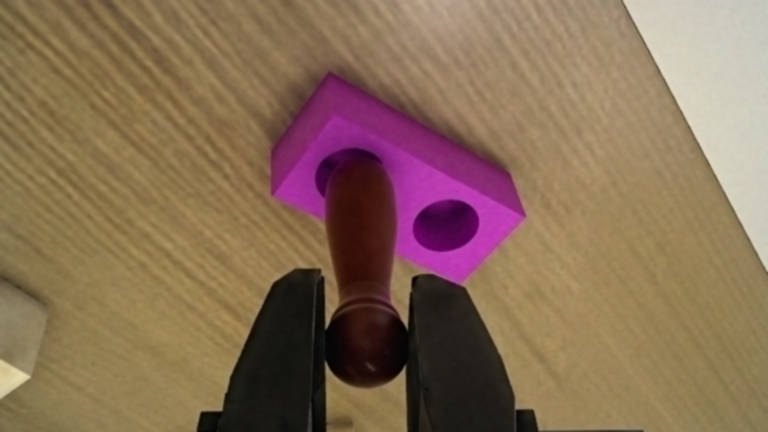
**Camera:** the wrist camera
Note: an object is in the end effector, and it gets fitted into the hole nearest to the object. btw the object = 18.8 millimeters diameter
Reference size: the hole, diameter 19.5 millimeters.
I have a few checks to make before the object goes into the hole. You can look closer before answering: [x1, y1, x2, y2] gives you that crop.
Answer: [210, 120, 510, 420]
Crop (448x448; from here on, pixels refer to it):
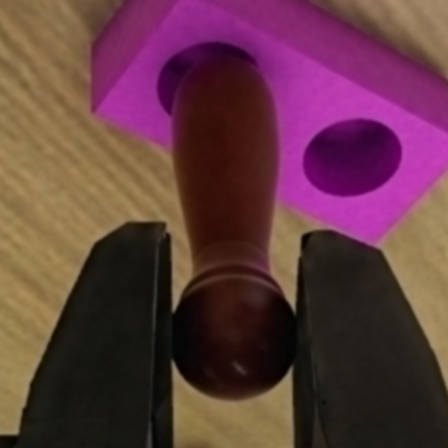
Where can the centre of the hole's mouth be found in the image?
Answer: [210, 86]
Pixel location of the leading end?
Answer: [223, 92]
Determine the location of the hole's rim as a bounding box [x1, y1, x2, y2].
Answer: [157, 42, 263, 128]
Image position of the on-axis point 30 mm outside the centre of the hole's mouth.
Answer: [224, 193]
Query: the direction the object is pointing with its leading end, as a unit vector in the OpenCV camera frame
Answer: [-0.05, -0.57, 0.82]
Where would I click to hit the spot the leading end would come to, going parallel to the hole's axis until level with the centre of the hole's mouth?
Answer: [222, 86]
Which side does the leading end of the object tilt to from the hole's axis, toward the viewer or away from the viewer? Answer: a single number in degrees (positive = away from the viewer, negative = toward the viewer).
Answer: 3.9
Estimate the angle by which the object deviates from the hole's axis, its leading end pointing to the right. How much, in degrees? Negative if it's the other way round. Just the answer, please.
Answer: 3.2
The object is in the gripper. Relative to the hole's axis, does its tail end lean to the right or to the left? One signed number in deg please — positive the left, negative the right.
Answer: 3.2
